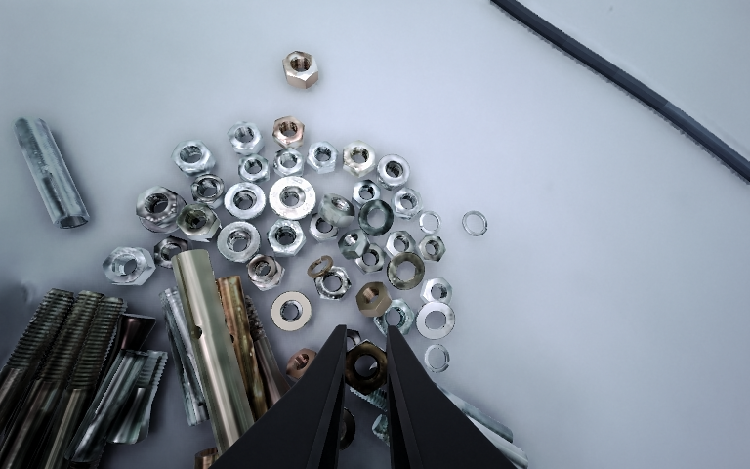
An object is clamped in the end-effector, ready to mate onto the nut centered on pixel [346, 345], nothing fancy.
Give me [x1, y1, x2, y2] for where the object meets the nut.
[310, 300, 410, 400]
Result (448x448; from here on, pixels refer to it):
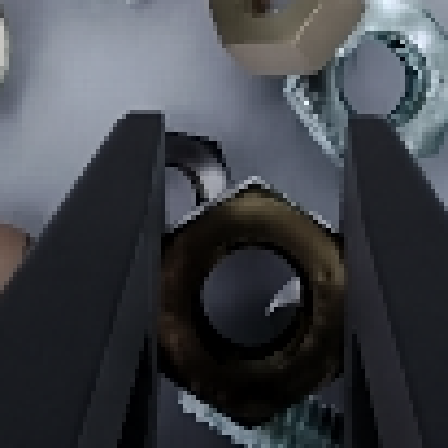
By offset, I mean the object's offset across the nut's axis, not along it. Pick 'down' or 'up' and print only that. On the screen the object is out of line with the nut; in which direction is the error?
down
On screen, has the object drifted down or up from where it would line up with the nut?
Down
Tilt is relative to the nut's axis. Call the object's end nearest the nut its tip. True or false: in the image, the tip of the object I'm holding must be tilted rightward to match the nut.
False
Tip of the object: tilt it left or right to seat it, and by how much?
Left by 7°
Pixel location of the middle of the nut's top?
[165, 205]
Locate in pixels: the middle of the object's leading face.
[251, 290]
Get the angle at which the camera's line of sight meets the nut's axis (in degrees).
6°
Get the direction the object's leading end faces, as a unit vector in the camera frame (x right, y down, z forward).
[-0.04, 0.26, 0.96]
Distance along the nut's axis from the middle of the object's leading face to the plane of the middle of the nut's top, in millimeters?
Hard to tell from nearly end-on: probably 7 to 22 mm. A look from the side would help.
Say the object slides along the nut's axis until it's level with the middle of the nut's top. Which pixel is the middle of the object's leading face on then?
[226, 267]
